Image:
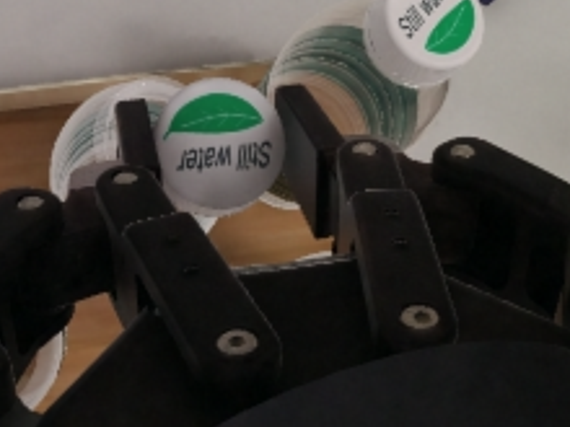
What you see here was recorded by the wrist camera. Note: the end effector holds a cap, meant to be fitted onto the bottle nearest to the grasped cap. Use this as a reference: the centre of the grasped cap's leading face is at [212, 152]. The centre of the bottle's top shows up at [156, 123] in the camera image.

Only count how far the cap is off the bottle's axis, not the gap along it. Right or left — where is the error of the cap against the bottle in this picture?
Right

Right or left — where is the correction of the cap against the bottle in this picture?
Left

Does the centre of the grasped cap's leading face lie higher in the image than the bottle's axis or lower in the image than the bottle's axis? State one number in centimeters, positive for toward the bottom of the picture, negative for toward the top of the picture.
0.83

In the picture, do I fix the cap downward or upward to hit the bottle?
Fix it upward in the picture.

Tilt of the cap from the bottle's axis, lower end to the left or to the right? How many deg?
Right, 2°
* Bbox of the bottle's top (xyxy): [106, 76, 206, 173]

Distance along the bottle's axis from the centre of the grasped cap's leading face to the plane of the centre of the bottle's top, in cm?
Hard to tell from nearly end-on: roughly 0.00 to 1.60 cm. A side view would settle it.
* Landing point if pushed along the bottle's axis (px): [211, 155]
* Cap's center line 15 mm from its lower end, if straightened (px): [222, 139]
